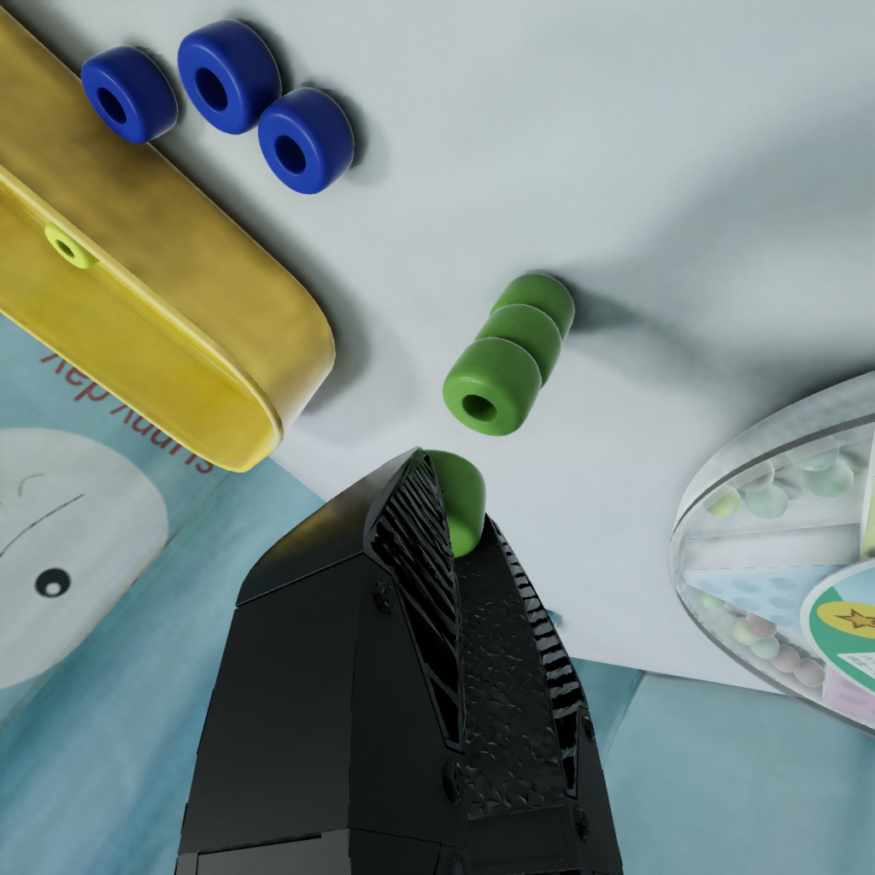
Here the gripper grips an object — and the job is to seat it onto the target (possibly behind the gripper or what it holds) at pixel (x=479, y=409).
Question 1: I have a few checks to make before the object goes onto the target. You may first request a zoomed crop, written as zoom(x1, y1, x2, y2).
zoom(310, 320, 560, 570)
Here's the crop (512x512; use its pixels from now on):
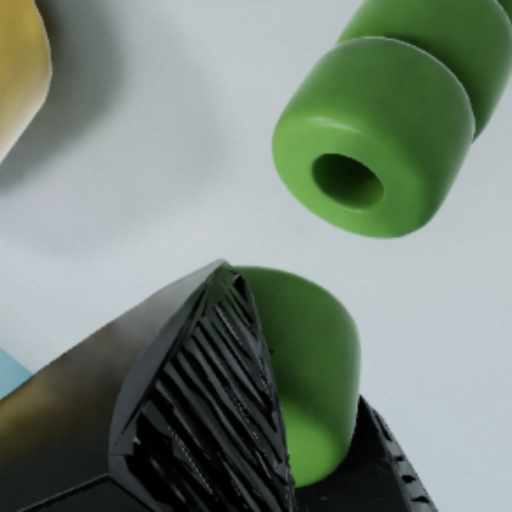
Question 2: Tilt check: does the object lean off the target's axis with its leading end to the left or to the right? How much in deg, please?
Left, 16°
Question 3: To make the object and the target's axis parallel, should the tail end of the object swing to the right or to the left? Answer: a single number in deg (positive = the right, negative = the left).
-16
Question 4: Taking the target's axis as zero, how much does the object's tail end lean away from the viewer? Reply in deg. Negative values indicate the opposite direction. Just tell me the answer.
-10
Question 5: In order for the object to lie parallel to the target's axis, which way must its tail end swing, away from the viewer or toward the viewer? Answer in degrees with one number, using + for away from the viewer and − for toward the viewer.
10
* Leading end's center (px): [261, 320]
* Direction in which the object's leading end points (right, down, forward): [0.15, -0.76, 0.63]
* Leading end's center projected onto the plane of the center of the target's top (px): [342, 183]
